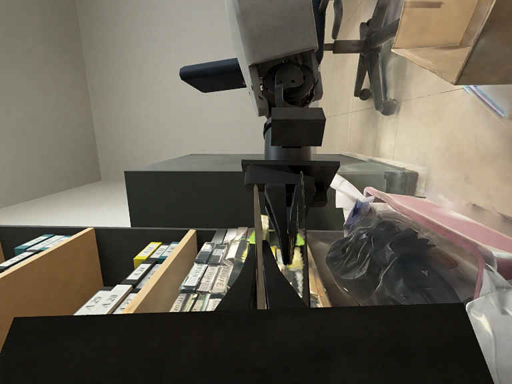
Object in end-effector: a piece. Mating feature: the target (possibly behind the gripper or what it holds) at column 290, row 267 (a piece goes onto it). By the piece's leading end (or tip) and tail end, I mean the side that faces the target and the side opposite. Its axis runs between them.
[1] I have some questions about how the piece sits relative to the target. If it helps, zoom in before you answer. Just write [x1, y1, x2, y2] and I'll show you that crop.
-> [140, 84, 440, 384]
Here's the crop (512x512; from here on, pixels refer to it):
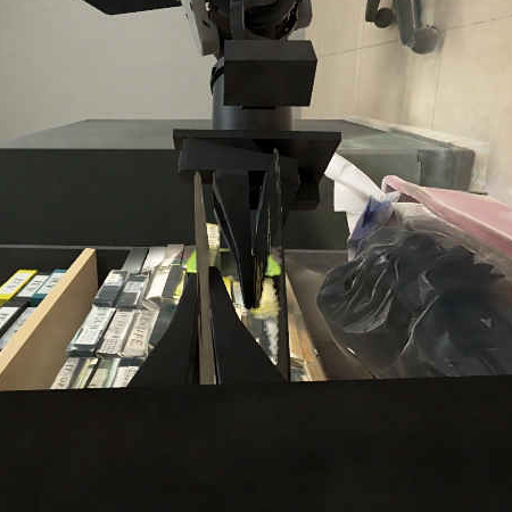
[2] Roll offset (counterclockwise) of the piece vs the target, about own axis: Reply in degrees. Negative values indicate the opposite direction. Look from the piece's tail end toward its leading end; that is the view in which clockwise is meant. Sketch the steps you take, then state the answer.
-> Across its leading end, its midline runs from (207, 224) to (214, 393)
Matched to the target, that would run from (207, 229) to (214, 394)
So it's rolled about 13° clockwise
Final answer: -13
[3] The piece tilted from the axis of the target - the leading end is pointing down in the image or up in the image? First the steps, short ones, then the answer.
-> Leading end at (210, 304)
10 mm back along its center line: (192, 304)
If it were straight, that would be at (192, 303)
The difference has a component of 1.2 px down in the image
At about 1.93 px/mm, that's 1.2 / 1.93 = 0.6 mm
Its tail end leans asin(0.6 / 10) = 3° that way, so its leading end points up in the image
Final answer: up
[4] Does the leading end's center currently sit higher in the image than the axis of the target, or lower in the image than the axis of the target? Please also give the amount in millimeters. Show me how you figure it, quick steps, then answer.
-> Leading end at (210, 304), target at (256, 312)
Gap along the axis ≈ 23.4 mm
Pushed straight on, it lands at (254, 305)
Its miss has a component of 7.3 px up in the image
Scale that way ≈ 2.0 px/mm
Offset = 7.3 / 2.0 = 3.6 mm
Final answer: 3.6 mm higher
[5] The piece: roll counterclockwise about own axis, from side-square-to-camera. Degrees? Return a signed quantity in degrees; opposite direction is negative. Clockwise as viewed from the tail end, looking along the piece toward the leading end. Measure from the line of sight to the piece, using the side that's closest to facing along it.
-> +1
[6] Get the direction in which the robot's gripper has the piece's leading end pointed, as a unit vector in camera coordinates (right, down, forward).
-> [1.00, -0.05, -0.03]
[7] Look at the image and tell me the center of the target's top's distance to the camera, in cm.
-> 22.7 cm
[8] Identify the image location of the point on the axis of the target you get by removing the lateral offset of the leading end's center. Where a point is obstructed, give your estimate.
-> (210, 311)
